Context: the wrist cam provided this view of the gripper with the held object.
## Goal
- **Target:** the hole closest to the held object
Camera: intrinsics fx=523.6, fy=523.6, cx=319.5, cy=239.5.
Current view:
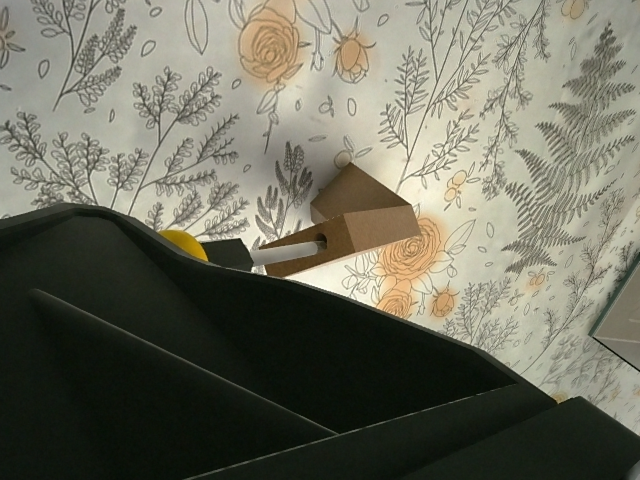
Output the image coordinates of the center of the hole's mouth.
(320, 240)
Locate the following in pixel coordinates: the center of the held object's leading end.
(326, 245)
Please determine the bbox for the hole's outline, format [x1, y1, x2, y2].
[313, 233, 326, 248]
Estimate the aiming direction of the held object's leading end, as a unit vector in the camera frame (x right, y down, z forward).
[0.49, -0.08, 0.87]
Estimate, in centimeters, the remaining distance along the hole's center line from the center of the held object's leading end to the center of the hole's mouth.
0.3 cm
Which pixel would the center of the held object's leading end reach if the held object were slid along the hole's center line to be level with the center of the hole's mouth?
(331, 244)
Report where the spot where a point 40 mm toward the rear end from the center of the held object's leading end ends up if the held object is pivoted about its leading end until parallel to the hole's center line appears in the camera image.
(246, 263)
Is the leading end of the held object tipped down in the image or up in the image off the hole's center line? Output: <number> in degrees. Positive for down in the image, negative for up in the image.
1.3
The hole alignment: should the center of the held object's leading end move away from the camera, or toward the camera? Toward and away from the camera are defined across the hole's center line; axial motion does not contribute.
Away
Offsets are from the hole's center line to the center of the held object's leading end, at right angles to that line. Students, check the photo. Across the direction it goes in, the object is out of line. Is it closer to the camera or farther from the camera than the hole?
Closer
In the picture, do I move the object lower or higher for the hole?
Move it higher in the picture.
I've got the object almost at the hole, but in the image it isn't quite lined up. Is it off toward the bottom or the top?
bottom
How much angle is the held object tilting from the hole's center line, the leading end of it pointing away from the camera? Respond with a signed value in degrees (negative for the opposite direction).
0.8
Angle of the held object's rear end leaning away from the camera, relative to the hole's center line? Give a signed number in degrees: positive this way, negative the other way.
-0.8
